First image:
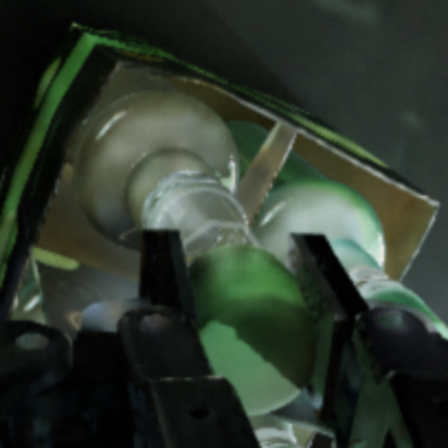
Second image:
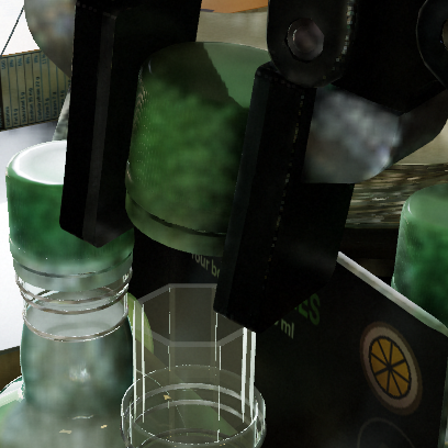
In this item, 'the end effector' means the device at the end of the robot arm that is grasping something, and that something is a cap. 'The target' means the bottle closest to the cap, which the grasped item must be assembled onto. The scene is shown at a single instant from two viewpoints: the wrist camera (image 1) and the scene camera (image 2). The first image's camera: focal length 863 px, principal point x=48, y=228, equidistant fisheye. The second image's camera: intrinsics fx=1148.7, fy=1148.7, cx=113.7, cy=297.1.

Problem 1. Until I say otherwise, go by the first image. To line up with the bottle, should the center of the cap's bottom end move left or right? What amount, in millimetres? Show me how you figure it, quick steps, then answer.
Leading end at x=234, y=301, bottle at x=219, y=263
Gap along the axis ≈ 18.1 mm
Pushed straight on, it lands at x=211, y=266
Its miss has a component of 8.1 px left
Scale that way ≈ 4.43 px/mm
Offset = 8.1 / 4.43 = 1.8 mm
So: 1.8 mm right
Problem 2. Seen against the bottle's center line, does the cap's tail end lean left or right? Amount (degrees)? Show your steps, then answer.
Leading end at x=234, y=301
20 mm back along its center line: x=249, y=352
If it were straight, that would be at x=264, y=349
The difference has a component of 14.2 px left
At about 5.32 px/mm, that's 14.2 / 5.32 = 2.7 mm
Its tail end leans asin(2.7 / 20) = 8° that way, so its leading end points right
So: 8° left
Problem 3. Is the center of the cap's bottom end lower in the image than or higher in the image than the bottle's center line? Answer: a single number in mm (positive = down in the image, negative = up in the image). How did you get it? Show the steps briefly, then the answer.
Leading end at x=234, y=301, bottle at x=219, y=263
Gap along the axis ≈ 18.1 mm
Pushed straight on, it lands at x=211, y=266
Its miss has a component of 2.6 px down in the image
Scale that way ≈ 4.27 px/mm
Offset = 2.6 / 4.27 = 0.6 mm
So: 0.6
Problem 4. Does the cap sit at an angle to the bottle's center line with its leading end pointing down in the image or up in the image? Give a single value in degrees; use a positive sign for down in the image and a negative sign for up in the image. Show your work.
Leading end at x=234, y=301
20 mm back along its center line: x=249, y=352
If it were straight, that would be at x=264, y=349
The difference has a component of 2.4 px down in the image
At about 4.98 px/mm, that's 2.4 / 4.98 = 0.5 mm
Its tail end leans asin(0.5 / 20) = 1° that way, so its leading end points up in the image
So: -1
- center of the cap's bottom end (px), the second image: x=207, y=213
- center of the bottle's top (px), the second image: x=193, y=313
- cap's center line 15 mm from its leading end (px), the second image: x=221, y=123
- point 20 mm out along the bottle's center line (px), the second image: x=195, y=200
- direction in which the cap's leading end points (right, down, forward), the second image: [-0.09, 0.82, 0.56]
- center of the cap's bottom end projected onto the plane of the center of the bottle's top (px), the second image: x=205, y=315
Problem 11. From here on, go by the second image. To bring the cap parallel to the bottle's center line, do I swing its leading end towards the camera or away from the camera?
towards
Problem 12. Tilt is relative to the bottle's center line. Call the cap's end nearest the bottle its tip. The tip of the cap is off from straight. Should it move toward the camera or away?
toward
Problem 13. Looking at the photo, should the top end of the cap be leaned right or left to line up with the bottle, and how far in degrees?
Left, 7°
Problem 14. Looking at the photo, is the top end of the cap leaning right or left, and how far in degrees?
Right, 7°
